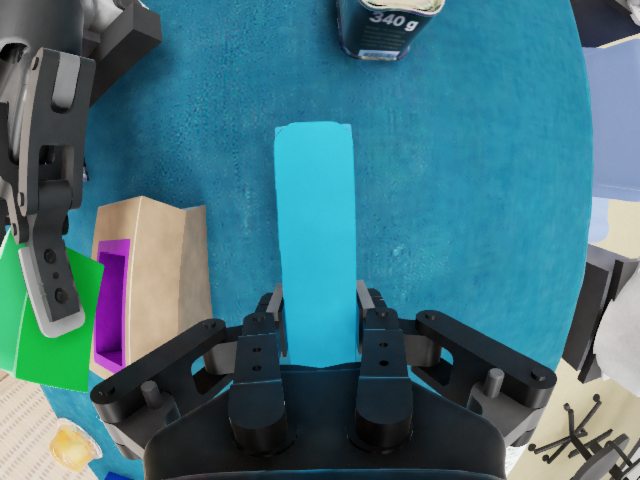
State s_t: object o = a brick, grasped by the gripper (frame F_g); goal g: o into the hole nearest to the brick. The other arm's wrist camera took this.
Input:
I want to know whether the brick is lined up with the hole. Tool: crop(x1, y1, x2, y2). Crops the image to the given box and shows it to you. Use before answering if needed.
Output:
crop(0, 190, 290, 480)
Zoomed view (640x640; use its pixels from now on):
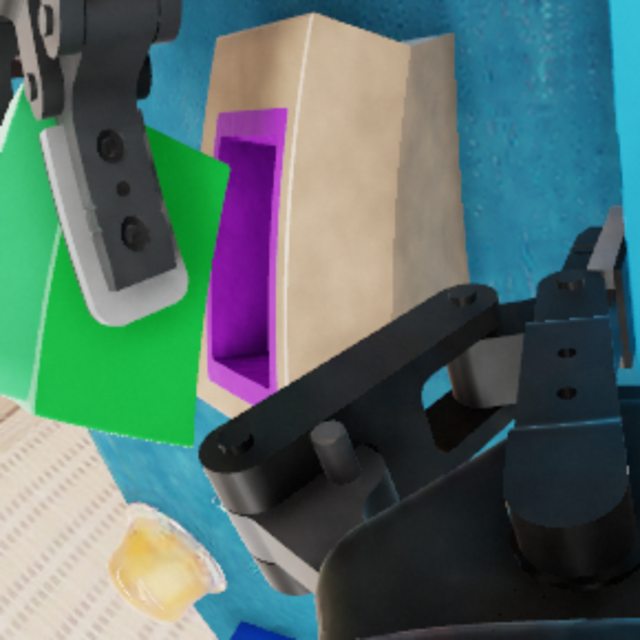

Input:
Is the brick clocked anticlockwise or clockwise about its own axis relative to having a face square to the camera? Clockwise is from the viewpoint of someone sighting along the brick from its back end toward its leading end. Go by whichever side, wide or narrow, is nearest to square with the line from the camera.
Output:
anticlockwise

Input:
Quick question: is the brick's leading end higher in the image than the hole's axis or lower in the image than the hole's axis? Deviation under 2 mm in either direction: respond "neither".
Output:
lower

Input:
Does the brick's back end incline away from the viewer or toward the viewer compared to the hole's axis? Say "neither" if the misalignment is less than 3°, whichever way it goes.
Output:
neither

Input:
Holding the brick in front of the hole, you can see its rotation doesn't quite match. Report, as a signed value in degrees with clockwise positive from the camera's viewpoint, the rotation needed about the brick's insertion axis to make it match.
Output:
+12 degrees

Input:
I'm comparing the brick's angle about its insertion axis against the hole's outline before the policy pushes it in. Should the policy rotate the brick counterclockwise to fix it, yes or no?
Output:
No.

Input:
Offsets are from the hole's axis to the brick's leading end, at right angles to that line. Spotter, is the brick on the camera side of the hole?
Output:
Yes

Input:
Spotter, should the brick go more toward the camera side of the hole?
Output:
No

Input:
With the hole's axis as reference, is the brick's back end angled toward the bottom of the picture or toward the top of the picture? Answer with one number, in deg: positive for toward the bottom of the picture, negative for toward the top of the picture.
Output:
-15

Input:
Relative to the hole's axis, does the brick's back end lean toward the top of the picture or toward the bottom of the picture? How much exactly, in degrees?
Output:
15° up

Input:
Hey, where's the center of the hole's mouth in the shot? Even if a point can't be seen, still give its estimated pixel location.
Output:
(238, 256)

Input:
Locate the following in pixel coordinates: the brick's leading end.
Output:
(180, 303)

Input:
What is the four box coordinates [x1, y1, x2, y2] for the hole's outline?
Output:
[212, 135, 278, 390]

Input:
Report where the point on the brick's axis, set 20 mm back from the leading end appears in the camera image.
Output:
(104, 278)

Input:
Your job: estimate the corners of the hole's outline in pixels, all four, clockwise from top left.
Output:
(220, 136), (278, 135), (270, 390), (212, 359)

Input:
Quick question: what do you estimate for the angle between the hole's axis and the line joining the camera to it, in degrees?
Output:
62

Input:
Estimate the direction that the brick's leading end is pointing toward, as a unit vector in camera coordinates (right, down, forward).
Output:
[0.40, 0.41, 0.82]

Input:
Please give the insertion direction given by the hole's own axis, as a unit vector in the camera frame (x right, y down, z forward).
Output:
[0.37, 0.17, 0.91]

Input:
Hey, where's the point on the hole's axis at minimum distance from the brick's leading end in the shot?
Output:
(146, 251)
